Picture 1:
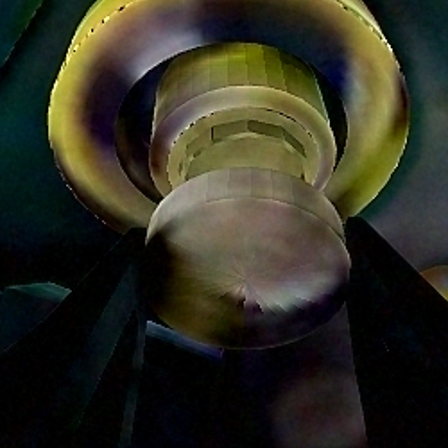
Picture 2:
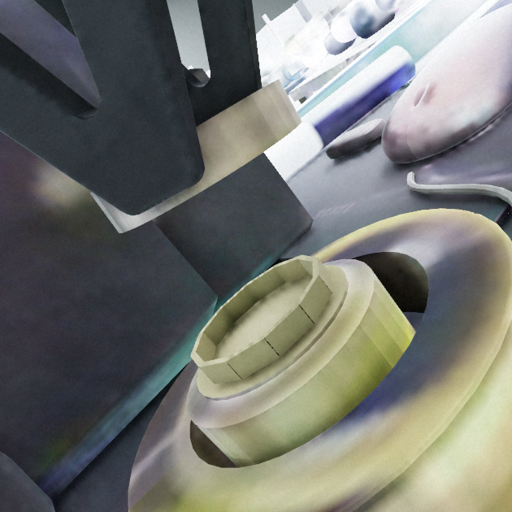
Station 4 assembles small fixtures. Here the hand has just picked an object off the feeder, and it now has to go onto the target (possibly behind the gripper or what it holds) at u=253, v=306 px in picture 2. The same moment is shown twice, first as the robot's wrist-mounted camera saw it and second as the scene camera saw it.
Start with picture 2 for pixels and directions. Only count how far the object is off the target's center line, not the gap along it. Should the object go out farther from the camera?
Yes

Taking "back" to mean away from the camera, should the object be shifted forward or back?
back

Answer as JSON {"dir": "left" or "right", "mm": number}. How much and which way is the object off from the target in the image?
{"dir": "right", "mm": 10.0}

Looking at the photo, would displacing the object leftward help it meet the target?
Yes

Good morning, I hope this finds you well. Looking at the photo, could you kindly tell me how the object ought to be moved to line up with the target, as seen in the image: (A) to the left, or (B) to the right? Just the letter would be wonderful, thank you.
A

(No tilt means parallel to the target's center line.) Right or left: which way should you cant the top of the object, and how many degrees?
Left, 6.0 degrees

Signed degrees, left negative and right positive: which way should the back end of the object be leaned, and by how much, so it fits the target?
-6.0°

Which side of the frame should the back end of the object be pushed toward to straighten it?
Left
